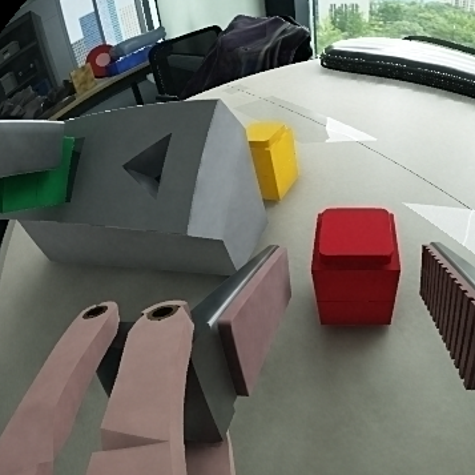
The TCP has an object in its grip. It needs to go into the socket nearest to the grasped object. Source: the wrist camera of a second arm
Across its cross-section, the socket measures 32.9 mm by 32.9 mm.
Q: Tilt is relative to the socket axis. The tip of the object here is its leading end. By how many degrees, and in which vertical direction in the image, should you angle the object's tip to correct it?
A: 11° down
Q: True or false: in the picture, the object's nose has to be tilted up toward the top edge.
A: False
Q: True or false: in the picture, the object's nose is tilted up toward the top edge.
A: True
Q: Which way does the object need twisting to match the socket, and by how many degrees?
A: Counterclockwise, 7°
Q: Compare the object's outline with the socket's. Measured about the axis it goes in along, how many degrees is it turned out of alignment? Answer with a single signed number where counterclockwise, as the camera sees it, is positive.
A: -7 degrees
